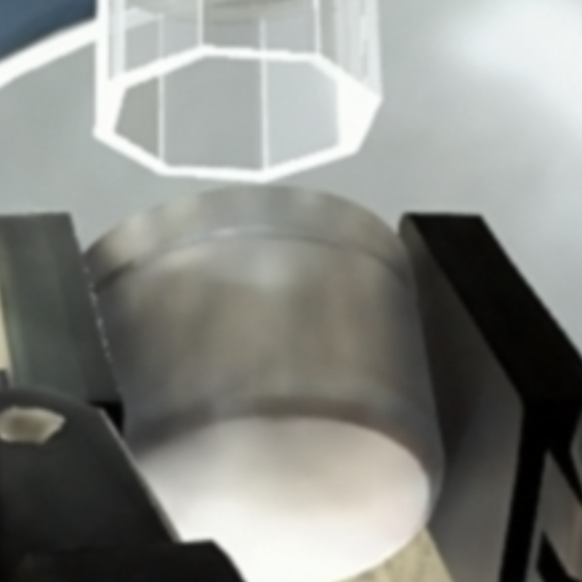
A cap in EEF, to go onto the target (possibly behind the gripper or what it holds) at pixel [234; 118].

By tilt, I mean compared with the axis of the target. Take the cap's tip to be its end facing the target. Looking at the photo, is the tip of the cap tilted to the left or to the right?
To the left.
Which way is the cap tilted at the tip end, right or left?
Left
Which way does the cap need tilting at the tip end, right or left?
Right
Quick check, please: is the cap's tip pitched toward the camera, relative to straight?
No
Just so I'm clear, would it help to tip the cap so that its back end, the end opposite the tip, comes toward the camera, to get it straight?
No
